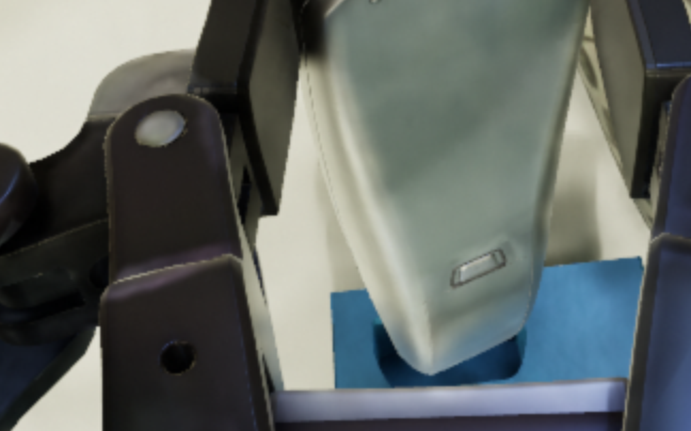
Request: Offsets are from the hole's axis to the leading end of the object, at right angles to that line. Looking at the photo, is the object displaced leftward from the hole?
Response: No

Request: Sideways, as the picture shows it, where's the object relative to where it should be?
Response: Too far right

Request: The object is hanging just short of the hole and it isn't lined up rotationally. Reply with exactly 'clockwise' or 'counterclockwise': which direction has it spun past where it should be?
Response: counterclockwise

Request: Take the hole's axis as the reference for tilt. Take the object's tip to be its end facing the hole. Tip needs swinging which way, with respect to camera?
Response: Toward the camera.
